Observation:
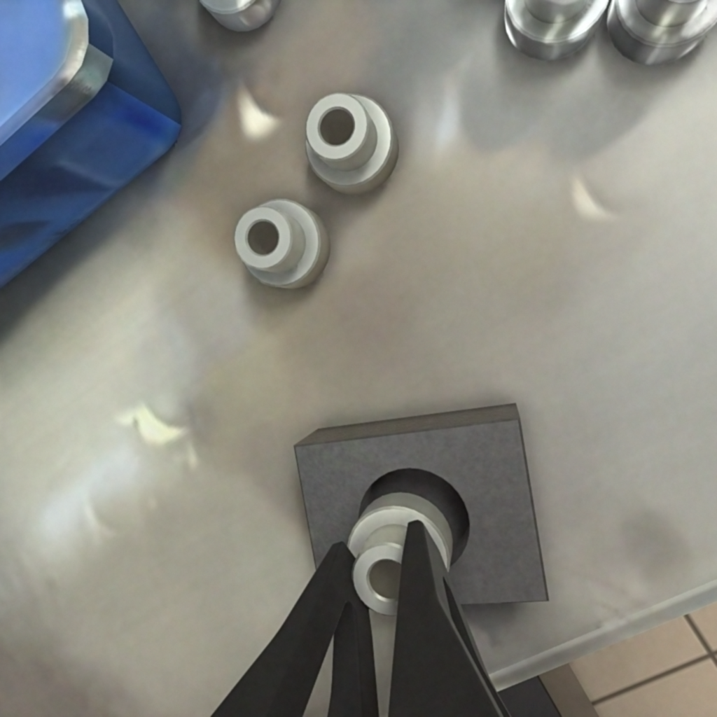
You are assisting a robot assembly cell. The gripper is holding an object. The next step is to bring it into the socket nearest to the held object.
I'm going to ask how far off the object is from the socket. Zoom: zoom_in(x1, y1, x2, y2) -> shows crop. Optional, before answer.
zoom_in(310, 450, 540, 680)
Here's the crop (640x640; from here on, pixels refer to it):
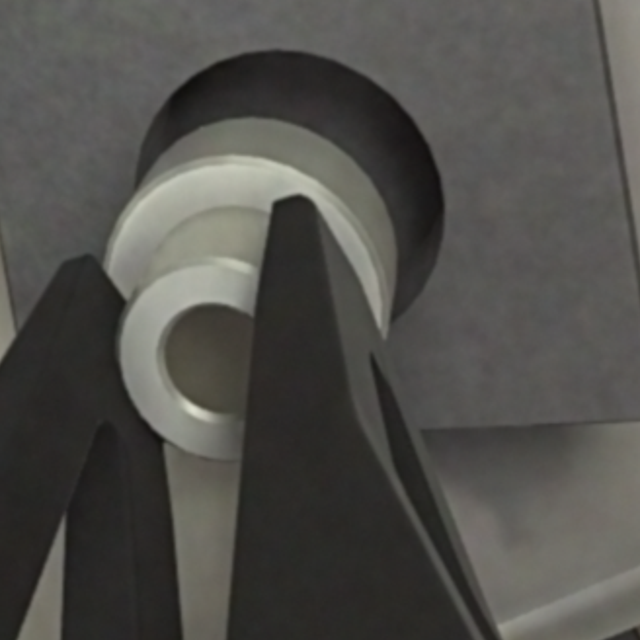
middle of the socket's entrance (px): (286, 202)
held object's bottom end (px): (260, 249)
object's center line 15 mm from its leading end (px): (237, 310)
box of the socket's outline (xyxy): [135, 50, 444, 351]
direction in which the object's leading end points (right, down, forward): [0.23, -0.08, 0.97]
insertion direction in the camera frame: [0.23, -0.08, 0.97]
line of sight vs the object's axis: 25°
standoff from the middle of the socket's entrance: 2 mm
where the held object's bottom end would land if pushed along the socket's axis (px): (263, 242)
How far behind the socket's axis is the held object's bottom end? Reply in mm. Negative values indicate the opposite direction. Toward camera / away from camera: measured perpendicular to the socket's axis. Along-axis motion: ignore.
+5
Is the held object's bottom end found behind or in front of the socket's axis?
behind
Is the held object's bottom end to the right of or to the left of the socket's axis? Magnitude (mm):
1 mm left
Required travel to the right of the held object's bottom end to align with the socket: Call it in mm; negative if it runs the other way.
+1
